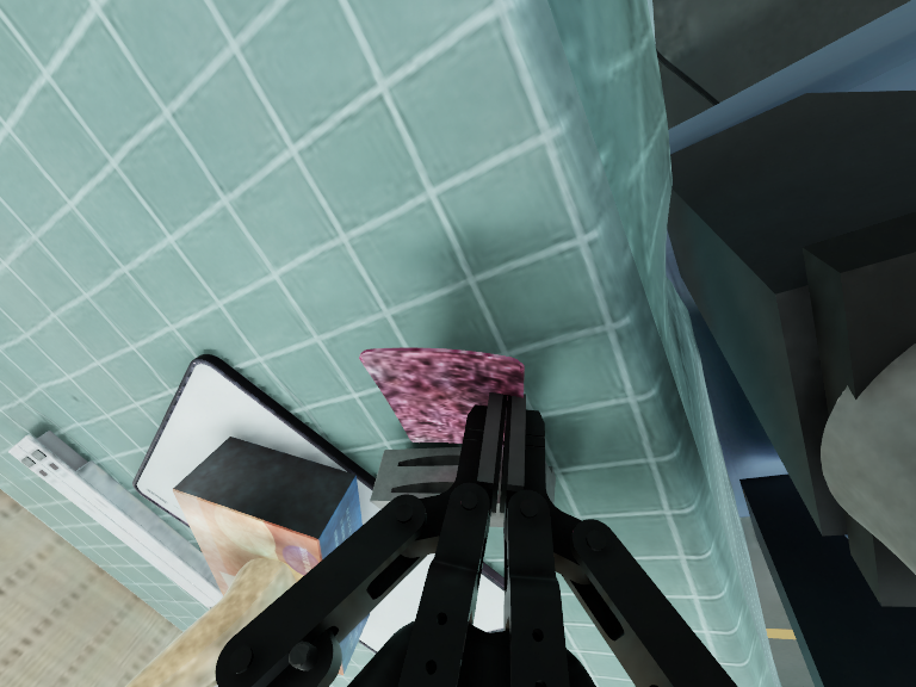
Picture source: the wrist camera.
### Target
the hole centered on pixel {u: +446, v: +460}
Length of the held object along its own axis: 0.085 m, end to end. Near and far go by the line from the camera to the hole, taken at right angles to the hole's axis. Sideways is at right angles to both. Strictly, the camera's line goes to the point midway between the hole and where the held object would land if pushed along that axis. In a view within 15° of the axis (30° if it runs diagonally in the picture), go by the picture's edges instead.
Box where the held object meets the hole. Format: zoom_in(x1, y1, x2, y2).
zoom_in(310, 230, 670, 590)
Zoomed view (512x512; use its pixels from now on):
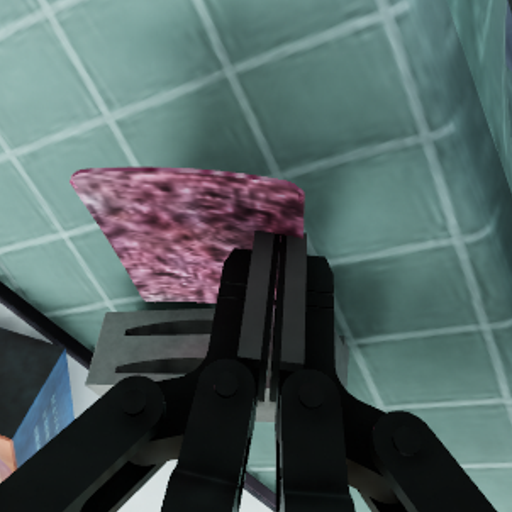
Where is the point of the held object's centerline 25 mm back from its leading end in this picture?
x=212, y=277
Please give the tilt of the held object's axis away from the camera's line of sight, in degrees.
21
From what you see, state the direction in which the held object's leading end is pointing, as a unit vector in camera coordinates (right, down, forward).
[0.12, 0.56, 0.82]
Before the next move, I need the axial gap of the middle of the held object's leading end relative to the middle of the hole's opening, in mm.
7
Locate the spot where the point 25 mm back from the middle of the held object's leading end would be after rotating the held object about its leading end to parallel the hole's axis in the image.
x=194, y=268
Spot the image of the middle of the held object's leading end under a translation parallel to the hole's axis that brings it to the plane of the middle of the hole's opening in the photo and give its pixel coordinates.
x=227, y=313
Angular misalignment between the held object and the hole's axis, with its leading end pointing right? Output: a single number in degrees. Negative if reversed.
-6
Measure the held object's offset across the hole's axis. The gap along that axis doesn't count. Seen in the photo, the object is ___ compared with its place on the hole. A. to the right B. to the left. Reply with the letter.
A
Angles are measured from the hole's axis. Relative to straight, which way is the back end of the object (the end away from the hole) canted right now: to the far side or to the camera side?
Camera side
